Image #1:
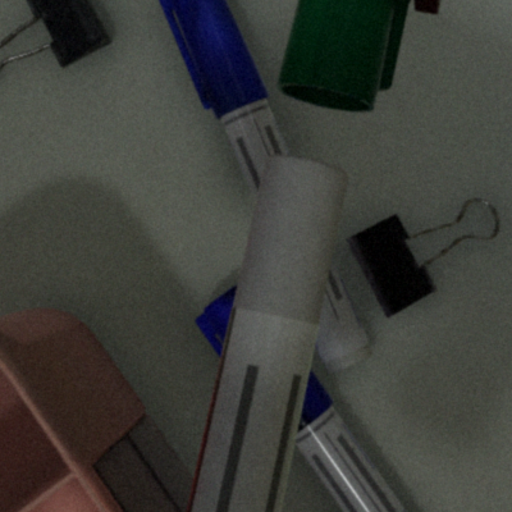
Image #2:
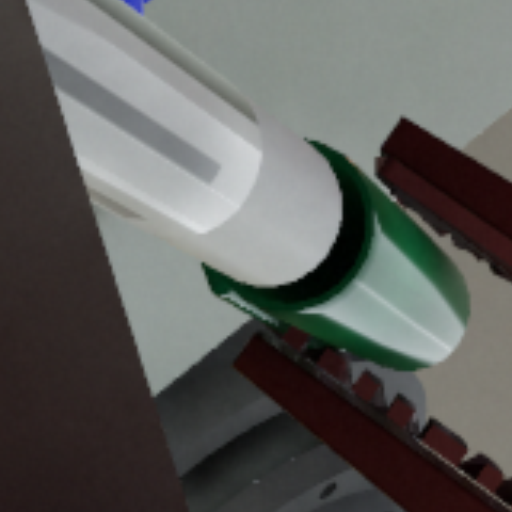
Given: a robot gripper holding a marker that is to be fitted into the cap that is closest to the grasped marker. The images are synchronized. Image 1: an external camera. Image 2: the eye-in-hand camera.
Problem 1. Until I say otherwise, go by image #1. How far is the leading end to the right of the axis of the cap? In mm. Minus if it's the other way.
0
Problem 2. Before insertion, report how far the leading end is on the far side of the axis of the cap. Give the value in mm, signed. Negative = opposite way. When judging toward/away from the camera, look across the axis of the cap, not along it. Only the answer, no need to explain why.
-2
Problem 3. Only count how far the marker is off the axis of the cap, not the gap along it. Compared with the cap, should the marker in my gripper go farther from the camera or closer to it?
It should go farther from the camera.
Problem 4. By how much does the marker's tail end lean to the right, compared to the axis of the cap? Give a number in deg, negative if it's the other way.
1
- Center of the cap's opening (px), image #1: (325, 98)
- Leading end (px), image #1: (308, 163)
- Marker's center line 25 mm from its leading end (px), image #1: (273, 323)
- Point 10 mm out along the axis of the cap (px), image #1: (311, 158)
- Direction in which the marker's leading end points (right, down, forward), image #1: [0.21, -0.95, 0.24]
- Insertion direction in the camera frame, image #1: [0.22, -0.95, 0.23]
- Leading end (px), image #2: (269, 210)
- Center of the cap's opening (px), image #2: (288, 223)
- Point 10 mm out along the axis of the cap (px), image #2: (255, 200)
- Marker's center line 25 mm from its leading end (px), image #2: (174, 148)
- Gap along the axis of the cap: 11 mm
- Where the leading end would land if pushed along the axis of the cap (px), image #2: (305, 235)
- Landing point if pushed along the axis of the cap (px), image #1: (323, 95)
